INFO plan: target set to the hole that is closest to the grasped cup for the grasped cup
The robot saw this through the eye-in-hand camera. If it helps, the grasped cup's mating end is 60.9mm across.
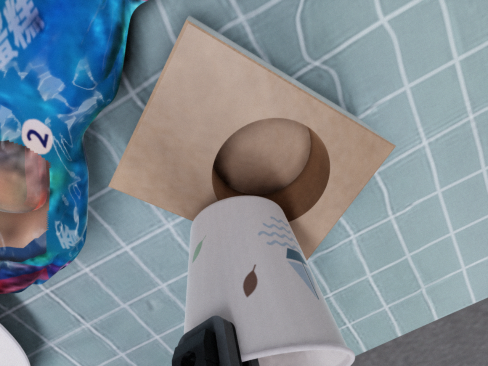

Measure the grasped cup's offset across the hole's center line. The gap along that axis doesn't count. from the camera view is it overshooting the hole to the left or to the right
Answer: to the left

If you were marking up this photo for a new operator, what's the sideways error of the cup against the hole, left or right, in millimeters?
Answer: Left, 25 mm
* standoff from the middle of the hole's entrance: 12 mm

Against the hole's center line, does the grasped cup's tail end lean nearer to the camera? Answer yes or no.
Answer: no

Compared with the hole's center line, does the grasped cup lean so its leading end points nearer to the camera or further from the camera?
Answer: nearer
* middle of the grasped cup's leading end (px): (237, 223)
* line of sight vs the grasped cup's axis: 56°
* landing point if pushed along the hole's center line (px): (235, 212)
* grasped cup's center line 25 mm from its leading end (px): (245, 264)

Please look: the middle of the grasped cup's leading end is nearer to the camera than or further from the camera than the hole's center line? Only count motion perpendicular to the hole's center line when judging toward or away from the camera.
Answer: further

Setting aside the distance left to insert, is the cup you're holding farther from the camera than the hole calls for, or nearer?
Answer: Farther
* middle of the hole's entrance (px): (271, 176)
